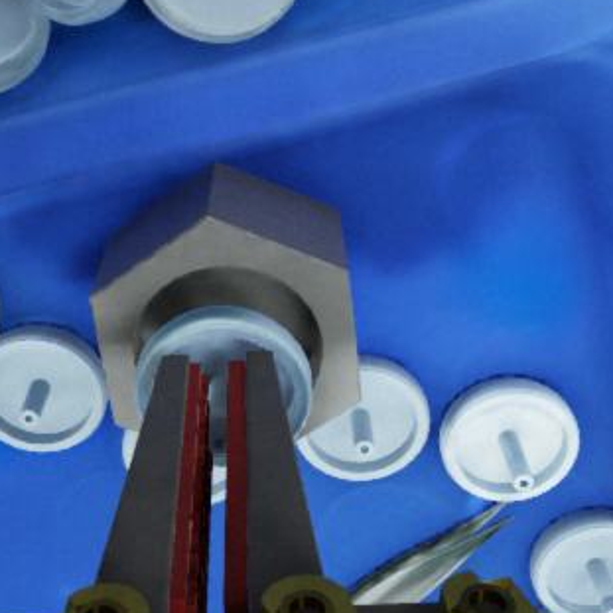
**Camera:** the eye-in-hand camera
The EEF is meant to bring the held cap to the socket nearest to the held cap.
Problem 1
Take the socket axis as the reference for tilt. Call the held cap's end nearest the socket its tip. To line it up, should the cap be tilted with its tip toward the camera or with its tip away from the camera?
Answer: Tilt it 3° with its tip away from the camera.
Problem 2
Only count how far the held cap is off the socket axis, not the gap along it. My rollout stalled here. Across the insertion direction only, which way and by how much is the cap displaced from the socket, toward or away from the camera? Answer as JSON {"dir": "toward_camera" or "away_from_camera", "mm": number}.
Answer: {"dir": "toward_camera", "mm": 2.9}
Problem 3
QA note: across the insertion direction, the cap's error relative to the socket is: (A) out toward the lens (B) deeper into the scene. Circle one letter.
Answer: A
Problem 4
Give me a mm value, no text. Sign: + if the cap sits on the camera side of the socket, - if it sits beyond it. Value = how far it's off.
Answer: 2.9
